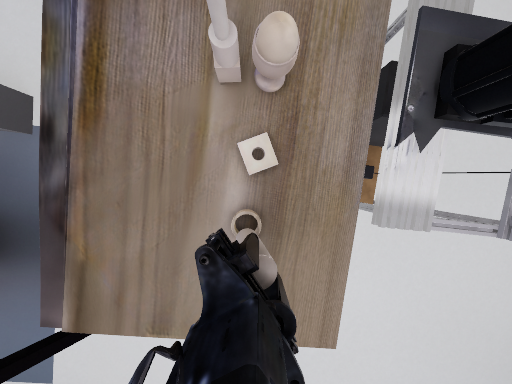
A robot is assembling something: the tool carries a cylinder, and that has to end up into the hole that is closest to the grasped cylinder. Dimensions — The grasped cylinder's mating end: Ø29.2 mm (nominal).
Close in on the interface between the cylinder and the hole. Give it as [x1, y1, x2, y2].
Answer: [190, 210, 300, 320]
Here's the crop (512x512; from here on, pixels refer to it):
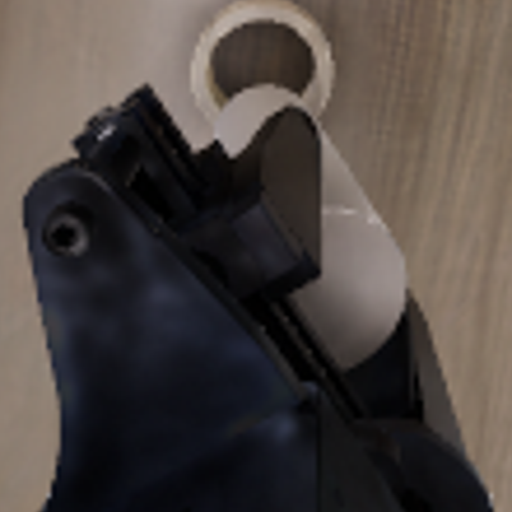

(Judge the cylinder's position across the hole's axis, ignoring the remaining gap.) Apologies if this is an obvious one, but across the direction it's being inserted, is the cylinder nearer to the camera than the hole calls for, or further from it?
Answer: further

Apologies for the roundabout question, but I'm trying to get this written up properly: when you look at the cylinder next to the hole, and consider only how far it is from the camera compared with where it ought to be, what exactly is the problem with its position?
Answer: It's too far from the camera

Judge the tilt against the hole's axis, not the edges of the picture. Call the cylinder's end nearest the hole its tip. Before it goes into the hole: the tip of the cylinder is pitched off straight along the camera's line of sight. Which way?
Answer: Away from the lens

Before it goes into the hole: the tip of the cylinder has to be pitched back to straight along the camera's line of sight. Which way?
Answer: Toward the lens

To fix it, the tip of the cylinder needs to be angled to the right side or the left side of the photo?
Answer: It needs to be angled to the right side.
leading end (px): (264, 135)
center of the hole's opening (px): (262, 75)
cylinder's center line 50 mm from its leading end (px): (290, 202)
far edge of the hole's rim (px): (260, 131)
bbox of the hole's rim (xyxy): [205, 19, 318, 130]
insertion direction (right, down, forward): [-0.04, -0.07, 1.00]
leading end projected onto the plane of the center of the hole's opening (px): (264, 131)
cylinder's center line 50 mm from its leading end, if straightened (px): (262, 215)
